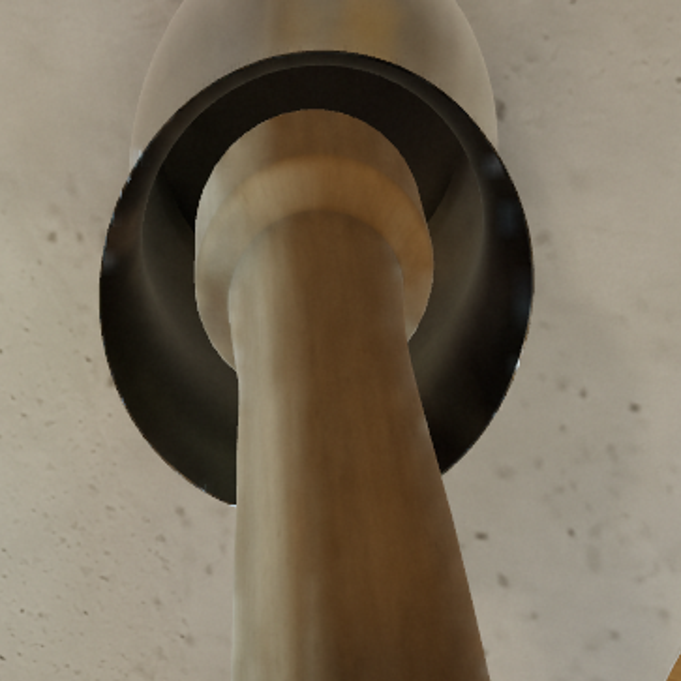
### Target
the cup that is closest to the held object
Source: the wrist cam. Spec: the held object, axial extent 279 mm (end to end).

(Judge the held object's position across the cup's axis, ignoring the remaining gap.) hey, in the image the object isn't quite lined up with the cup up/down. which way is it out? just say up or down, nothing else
up
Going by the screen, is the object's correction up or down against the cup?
The correction is down on the screen.
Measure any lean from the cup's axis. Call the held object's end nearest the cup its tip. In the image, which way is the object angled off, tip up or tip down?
Tip up
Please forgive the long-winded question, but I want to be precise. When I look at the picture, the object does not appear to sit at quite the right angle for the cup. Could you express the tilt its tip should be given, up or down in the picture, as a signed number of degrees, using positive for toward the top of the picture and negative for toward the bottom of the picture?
-12°
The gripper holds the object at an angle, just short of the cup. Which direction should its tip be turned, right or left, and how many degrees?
Right, 4 degrees
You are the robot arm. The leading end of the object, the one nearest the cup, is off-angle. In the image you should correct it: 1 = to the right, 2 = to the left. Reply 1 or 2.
1
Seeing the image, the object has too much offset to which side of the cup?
The left
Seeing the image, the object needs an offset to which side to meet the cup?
The right
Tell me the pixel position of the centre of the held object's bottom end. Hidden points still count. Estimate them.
(306, 228)
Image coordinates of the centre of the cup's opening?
(315, 305)
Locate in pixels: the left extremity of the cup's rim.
(105, 301)
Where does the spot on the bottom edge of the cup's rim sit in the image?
(302, 517)
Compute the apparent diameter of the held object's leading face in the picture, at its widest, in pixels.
237 px
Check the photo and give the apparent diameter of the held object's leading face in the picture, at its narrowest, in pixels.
218 px
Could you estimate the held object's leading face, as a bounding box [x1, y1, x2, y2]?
[196, 106, 418, 338]
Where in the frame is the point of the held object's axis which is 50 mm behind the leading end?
(323, 383)
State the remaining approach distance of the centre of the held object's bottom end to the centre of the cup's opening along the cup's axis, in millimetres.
10.2 mm
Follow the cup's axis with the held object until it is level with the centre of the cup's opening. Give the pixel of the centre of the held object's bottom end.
(306, 213)
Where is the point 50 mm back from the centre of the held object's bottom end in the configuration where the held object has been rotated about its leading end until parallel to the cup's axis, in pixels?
(306, 315)
